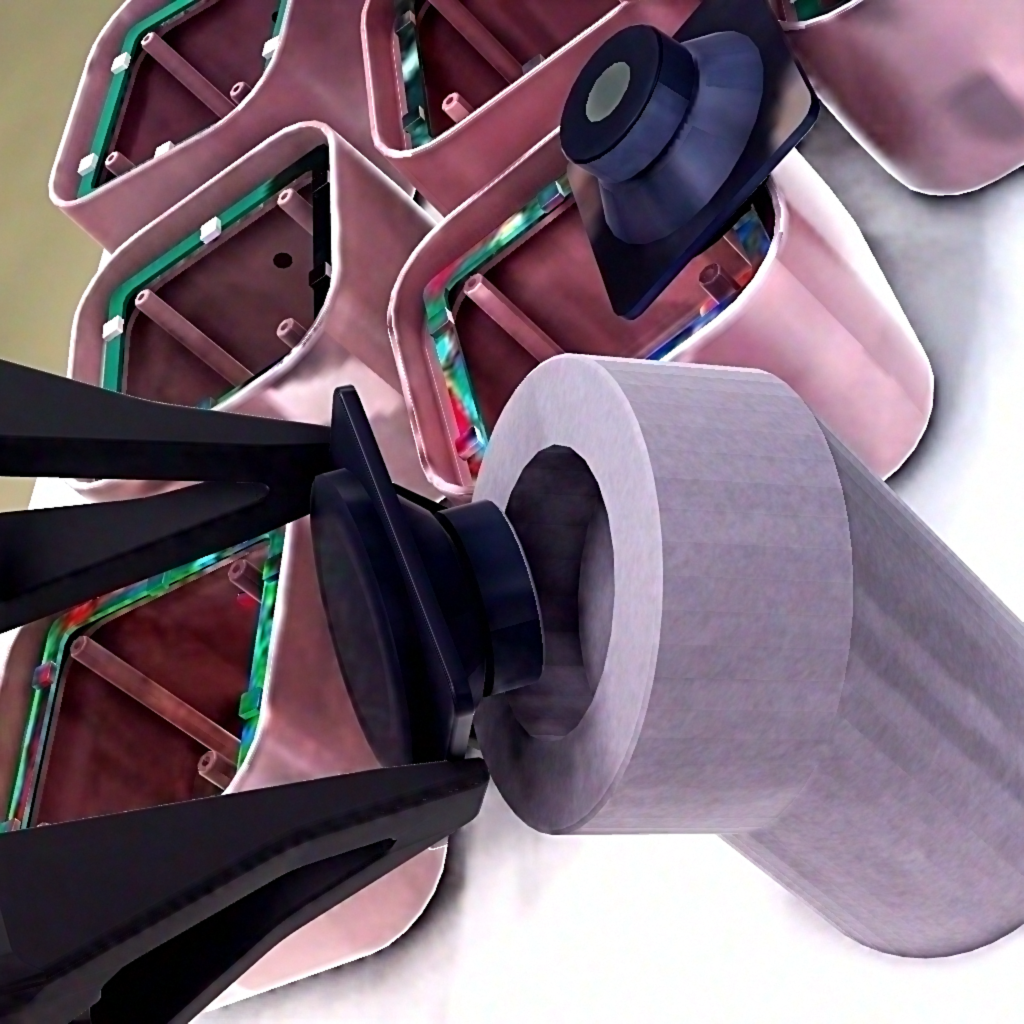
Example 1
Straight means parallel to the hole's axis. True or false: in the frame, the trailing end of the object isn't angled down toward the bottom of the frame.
False

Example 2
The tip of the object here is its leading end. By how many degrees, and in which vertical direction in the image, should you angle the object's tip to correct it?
17° down

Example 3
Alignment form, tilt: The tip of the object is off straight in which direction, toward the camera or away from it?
The tip is off straight by 9° toward the camera.
